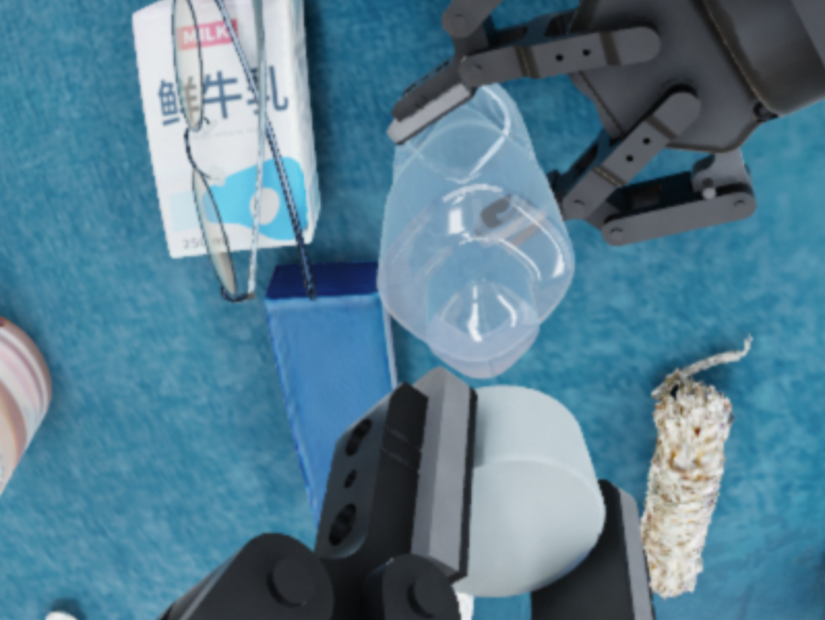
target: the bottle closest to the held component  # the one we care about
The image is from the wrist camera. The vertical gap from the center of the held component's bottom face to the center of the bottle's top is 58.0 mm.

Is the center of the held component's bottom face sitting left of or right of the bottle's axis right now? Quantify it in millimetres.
Left, 2.0 mm
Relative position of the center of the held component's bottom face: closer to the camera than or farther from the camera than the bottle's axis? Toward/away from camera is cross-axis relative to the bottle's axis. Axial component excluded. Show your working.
Leading end at [493, 462], bottle at [483, 331]
Gap along the axis ≈ 58.0 mm
Pushed straight on, it lands at [471, 306]
Its miss has a component of 26.3 px closer to the camera
Scale that way ≈ 3.52 px/mm
Offset = 26.3 / 3.52 = 7.5 mm
So: Closer
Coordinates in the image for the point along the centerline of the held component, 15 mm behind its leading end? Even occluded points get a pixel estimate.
[504, 520]
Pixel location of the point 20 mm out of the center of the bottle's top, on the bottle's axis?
[490, 377]
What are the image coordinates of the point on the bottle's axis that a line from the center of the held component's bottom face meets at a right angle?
[509, 490]
